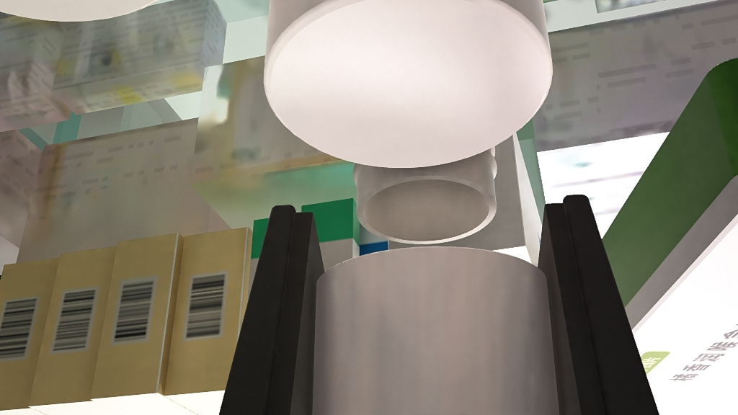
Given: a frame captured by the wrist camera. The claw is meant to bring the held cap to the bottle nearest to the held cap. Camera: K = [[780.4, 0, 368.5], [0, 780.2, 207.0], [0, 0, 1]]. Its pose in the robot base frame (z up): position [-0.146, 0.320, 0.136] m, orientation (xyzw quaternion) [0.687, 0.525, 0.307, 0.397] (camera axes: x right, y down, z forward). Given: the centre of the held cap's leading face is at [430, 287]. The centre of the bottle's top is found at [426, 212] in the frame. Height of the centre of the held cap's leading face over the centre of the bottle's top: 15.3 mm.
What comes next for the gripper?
Swing the held cap's tail end 5 degrees to the near side, pivoting on its leading end. Then guide it straight on.

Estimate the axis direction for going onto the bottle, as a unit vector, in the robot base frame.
[0.00, 0.00, -1.00]

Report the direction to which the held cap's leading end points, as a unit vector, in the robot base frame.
[-0.09, 0.03, -1.00]
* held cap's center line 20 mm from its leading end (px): [433, 402]
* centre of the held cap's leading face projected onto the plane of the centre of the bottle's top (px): [426, 211]
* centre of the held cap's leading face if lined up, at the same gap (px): [429, 287]
